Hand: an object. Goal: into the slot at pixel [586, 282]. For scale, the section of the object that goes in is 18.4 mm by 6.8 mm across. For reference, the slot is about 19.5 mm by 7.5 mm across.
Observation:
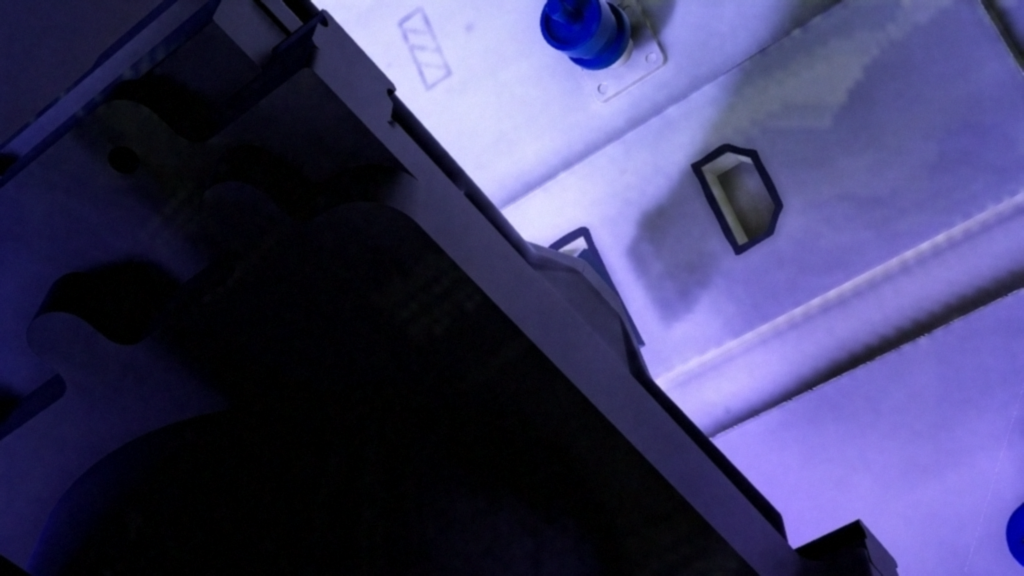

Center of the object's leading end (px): (610, 312)
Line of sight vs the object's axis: 22 deg
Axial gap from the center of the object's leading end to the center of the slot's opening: 13.0 mm
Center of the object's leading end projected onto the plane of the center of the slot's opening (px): (634, 317)

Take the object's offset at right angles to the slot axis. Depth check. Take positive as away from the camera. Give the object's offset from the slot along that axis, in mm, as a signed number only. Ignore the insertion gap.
-12.3

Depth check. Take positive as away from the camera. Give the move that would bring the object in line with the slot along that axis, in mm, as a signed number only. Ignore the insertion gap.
+12.3

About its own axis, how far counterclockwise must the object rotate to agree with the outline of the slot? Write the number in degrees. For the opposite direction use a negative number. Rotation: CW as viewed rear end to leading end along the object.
-3

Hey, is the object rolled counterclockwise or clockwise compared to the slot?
Counterclockwise
